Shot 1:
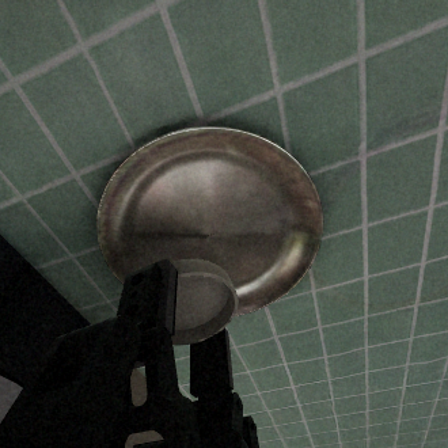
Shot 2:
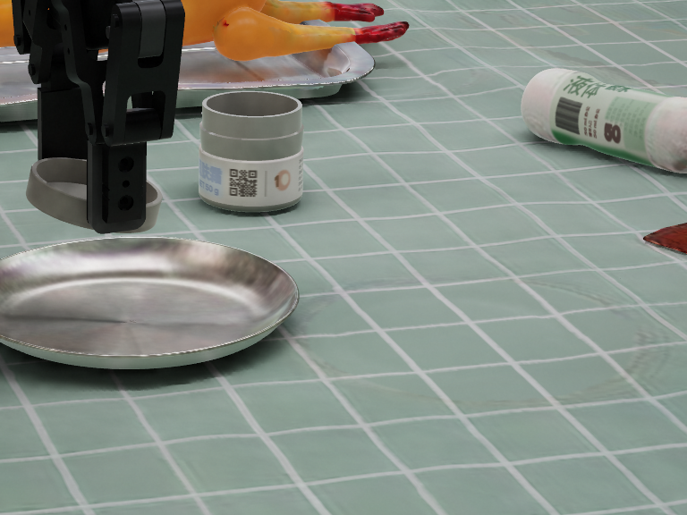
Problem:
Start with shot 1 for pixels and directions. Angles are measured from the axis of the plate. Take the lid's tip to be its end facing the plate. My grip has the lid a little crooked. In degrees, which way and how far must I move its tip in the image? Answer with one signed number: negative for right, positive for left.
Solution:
-13°
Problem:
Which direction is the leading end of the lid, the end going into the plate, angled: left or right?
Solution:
left
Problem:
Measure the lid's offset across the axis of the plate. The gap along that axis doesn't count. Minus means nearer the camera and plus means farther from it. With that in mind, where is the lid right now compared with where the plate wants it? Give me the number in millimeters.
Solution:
+6.6 mm
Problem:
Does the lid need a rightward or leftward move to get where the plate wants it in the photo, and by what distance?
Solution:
Rightward, 13.2 mm
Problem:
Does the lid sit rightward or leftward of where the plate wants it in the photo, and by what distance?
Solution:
Leftward, 13.2 mm
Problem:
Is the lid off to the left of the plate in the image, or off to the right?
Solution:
It's off to the left.
